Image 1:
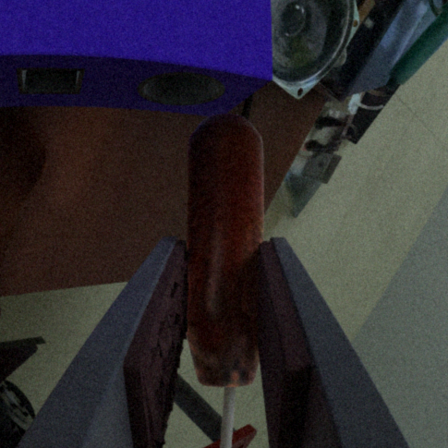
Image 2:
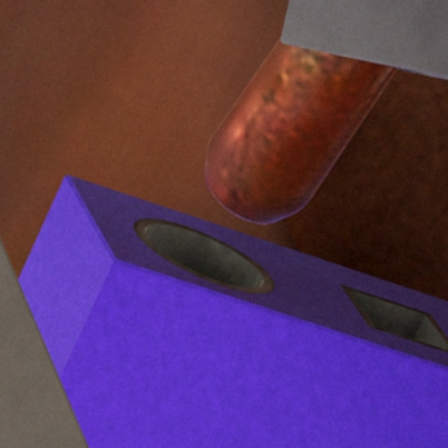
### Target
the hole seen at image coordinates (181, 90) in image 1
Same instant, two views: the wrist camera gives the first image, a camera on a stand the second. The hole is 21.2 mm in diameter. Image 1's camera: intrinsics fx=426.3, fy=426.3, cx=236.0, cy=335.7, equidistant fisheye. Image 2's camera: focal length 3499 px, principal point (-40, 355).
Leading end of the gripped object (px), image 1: (225, 123)
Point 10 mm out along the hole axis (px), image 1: (180, 121)
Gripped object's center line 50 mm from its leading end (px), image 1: (222, 324)
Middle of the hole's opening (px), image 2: (204, 255)
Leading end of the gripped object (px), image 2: (237, 202)
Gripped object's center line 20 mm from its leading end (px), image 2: (305, 103)
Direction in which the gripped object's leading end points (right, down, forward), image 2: [-0.49, 0.74, 0.45]
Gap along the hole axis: 15.6 mm
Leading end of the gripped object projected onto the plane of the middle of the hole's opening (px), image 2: (196, 288)
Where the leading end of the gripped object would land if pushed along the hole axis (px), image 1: (226, 69)
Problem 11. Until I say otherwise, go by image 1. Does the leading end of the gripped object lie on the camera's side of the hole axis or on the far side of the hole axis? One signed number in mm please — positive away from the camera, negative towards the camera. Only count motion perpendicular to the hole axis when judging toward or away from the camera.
-14.7
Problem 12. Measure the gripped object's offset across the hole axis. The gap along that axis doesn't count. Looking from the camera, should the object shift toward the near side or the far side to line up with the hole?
Far side
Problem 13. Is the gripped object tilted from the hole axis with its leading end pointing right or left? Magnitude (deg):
Right, 1°
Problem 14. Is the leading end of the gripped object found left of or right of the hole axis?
Right
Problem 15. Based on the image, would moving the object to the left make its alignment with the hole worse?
No
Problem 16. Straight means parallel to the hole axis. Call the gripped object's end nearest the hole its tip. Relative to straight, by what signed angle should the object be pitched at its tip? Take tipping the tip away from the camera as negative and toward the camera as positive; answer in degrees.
+11°
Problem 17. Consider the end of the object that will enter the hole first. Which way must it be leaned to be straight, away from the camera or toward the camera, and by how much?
Toward the camera, 11°
